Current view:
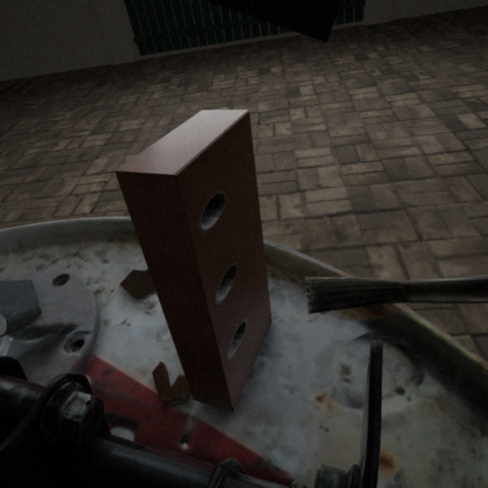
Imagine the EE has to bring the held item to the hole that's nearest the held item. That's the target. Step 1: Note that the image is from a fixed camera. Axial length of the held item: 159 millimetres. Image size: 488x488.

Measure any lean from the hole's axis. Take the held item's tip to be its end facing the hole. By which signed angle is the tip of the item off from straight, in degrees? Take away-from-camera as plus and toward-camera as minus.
-8°

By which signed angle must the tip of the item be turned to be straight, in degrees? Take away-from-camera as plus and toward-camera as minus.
+8°

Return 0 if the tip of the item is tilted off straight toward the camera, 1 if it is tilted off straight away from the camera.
0

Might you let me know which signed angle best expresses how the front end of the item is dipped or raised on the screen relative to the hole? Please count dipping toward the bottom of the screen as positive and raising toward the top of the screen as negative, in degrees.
+10°

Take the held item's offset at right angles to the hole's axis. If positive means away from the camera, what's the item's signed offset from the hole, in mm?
-3 mm

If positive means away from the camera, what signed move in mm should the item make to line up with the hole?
+3 mm

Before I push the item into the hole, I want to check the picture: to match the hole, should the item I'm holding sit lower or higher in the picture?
lower

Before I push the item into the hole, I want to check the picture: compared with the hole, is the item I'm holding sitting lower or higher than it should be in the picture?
higher

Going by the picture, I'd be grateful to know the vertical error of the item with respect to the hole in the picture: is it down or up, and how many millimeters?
Up, 1 mm
